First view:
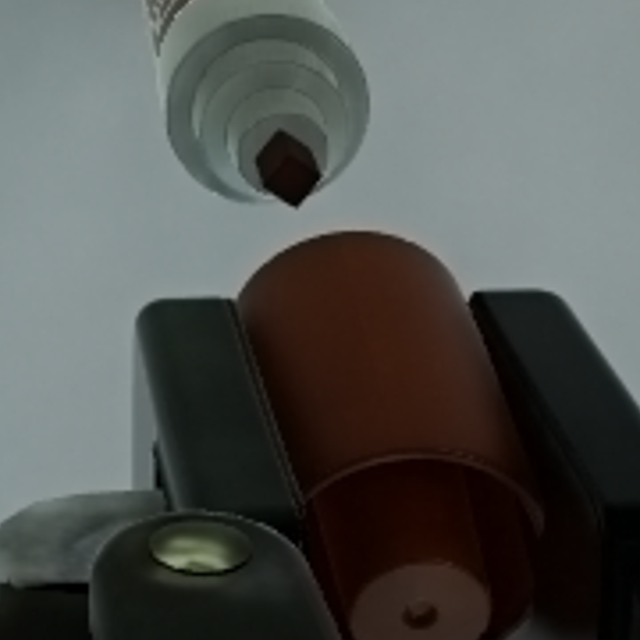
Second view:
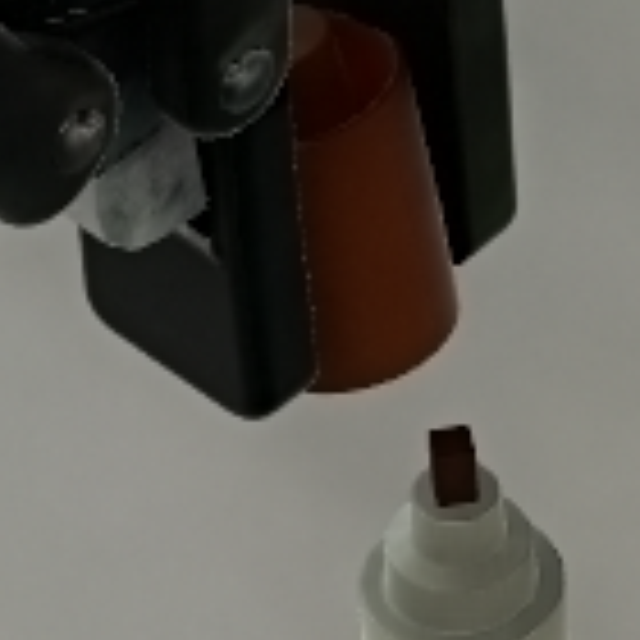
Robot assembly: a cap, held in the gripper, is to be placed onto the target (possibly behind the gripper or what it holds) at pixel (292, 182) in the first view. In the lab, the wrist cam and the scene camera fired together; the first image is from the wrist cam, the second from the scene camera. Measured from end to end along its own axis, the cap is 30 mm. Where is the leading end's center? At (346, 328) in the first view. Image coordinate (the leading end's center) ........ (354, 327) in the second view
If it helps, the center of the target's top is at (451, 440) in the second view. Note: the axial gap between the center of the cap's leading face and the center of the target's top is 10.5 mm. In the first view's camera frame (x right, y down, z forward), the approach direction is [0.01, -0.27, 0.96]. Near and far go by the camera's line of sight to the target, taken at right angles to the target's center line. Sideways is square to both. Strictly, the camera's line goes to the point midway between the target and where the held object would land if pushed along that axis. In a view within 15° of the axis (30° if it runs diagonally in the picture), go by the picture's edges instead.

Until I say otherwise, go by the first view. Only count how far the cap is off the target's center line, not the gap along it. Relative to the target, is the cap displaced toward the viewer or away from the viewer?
Away from the viewer
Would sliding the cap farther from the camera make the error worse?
Yes
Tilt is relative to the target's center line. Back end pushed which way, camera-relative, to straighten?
Toward the camera.
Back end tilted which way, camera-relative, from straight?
Away from the camera.
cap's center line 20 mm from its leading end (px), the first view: (392, 506)
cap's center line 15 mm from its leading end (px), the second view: (315, 184)
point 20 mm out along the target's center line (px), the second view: (439, 270)
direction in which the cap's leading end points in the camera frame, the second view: [0.23, 0.77, 0.59]
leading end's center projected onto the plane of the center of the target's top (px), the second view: (361, 415)
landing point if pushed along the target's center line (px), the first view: (326, 272)
